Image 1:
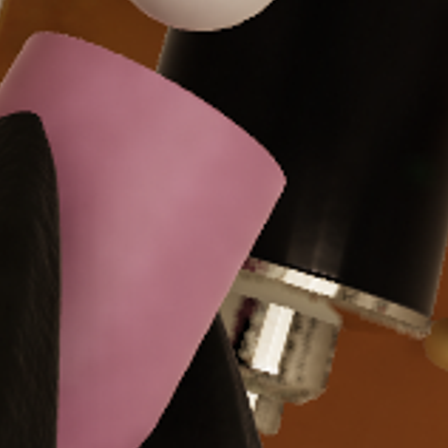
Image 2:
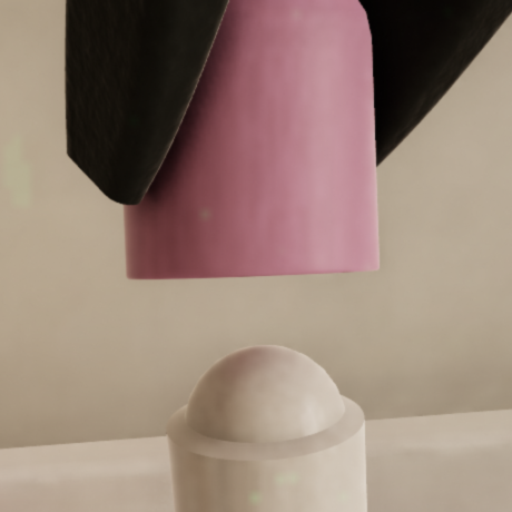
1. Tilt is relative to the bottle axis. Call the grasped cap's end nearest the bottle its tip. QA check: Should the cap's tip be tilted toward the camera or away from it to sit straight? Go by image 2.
The tip should be tilted 14.2° away from the camera.
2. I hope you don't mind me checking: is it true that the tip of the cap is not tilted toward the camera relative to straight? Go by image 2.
No
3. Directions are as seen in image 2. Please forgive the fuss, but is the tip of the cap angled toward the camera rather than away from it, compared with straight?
Yes
